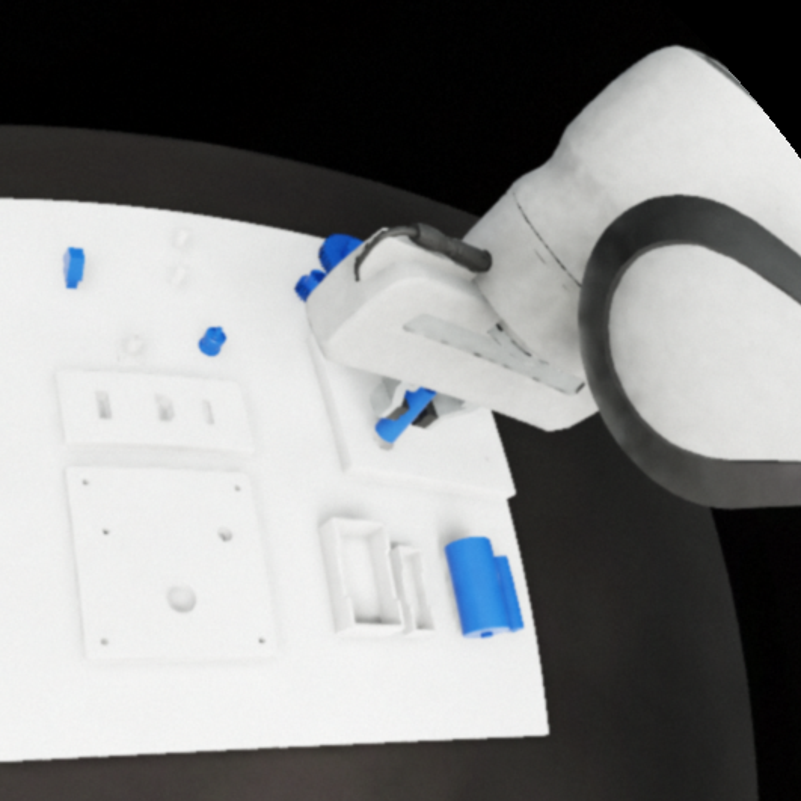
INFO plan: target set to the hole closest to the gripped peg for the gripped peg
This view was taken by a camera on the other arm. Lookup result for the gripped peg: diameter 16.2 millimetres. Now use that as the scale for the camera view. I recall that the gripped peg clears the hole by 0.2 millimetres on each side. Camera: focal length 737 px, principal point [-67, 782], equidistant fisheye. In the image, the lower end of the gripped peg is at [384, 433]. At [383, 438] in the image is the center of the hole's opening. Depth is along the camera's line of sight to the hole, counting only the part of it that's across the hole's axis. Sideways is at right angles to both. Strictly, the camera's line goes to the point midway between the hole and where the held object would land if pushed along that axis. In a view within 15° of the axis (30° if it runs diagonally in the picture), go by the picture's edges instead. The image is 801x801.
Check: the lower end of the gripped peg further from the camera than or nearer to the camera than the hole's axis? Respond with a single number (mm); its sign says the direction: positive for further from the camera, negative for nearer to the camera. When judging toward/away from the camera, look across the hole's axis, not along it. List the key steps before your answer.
Leading end at [384, 433], hole at [383, 438]
Gap along the axis ≈ 10.8 mm
Pushed straight in, it lands at [376, 440]
Its miss has a component of 7.0 px nearer to the camera
Scale that way ≈ 1.0 px/mm
Offset = 7.0 / 1.0 = 7.0 mm
=> -7.0
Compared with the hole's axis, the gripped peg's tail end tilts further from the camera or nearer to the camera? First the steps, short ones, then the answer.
If it were straight, the gripped peg would be seen about 47° from end-on
It's seen about 59° from end-on
Its tail end leans 59 - 47 = 12° further from the camera, so its leading end points nearer to the camera
=> further
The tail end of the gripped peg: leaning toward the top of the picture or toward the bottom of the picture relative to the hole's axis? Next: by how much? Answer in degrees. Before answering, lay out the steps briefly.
Leading end at [384, 433]
30 mm back along its center line: [409, 403]
If it were straight, that would be at [410, 411]
The difference has a component of 6.5 px toward the top of the picture
At about 1.71 px/mm, that's 6.5 / 1.71 = 3.8 mm
Its tail end leans asin(3.8 / 30) = 7° that way, so its leading end points toward the bottom of the picture
=> 7° up
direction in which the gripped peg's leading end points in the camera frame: [-0.08, 0.27, 0.96]
